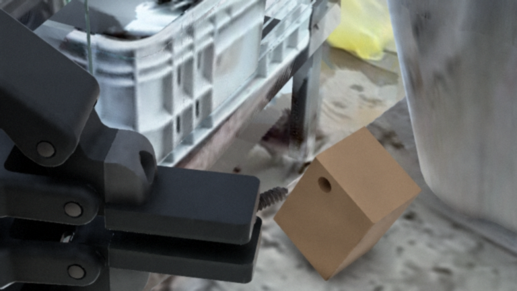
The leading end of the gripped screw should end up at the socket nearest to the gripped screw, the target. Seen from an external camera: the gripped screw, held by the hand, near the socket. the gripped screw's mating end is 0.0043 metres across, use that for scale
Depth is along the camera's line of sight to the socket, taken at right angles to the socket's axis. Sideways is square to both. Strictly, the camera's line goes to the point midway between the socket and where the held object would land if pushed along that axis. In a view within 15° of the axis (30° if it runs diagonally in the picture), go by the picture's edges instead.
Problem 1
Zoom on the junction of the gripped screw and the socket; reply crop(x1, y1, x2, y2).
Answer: crop(250, 100, 380, 230)
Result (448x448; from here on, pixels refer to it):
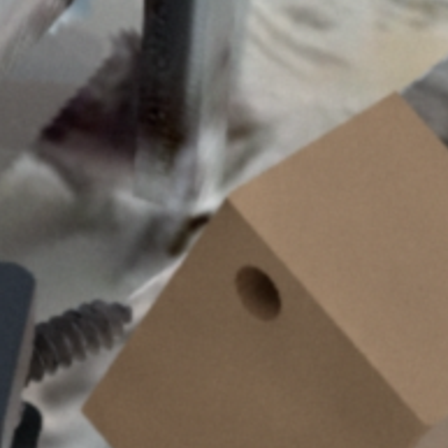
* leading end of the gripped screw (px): (128, 312)
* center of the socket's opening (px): (258, 293)
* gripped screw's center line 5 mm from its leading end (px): (79, 334)
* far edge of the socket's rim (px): (242, 303)
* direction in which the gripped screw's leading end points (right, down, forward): [0.79, -0.33, 0.51]
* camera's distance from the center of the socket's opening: 32.3 cm
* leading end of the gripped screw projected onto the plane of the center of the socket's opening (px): (285, 214)
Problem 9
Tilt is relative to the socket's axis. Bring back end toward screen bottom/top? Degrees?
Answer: Toward screen bottom, 6.7°
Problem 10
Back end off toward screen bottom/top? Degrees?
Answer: Toward screen top, 6.7°
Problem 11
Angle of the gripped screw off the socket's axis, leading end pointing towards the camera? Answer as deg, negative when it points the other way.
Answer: +4.3
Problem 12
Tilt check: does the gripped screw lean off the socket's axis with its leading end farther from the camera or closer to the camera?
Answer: closer
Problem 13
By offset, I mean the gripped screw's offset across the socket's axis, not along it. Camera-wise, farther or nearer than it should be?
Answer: Nearer
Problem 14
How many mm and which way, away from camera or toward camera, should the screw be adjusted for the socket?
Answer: 8.9 mm away from the camera.
